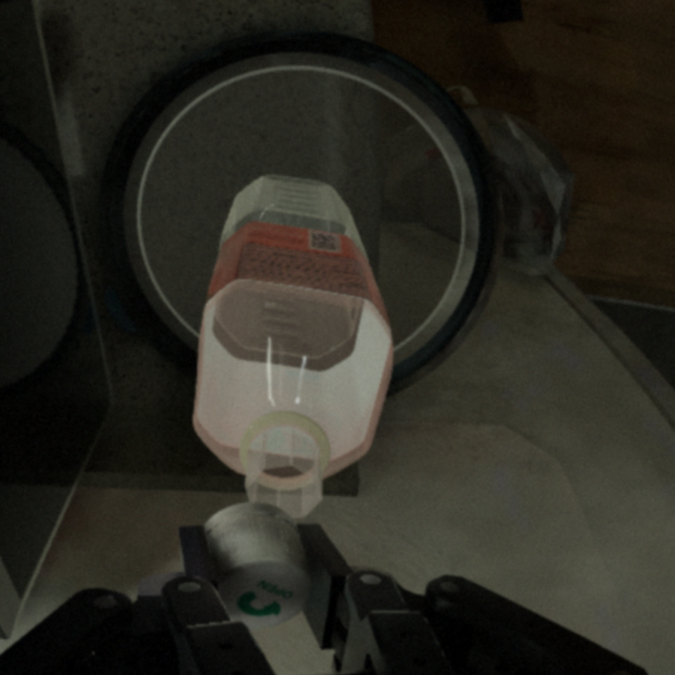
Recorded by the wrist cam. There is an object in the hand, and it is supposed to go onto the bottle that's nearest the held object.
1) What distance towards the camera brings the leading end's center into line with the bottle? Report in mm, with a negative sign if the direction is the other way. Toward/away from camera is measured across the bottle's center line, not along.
4.4
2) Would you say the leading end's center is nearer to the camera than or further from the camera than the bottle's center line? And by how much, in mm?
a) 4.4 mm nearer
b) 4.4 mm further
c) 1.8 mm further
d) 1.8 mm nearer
b
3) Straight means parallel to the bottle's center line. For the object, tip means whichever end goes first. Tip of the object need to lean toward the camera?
Yes
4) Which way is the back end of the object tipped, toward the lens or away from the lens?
Toward the lens
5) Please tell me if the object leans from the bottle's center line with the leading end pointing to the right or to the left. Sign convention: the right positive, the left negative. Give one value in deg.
-13.0
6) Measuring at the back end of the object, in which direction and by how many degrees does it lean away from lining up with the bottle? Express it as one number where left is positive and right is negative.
-13.0°
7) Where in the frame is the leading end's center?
(246, 540)
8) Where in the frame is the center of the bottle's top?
(284, 492)
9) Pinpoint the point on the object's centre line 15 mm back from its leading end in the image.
(253, 577)
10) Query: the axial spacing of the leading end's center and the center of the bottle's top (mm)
18.2 mm
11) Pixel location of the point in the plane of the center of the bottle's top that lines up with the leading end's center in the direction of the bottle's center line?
(251, 500)
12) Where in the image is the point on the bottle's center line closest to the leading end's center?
(281, 533)
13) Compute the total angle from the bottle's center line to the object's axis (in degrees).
13.4°
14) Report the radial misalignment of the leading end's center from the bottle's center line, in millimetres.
11.1 mm
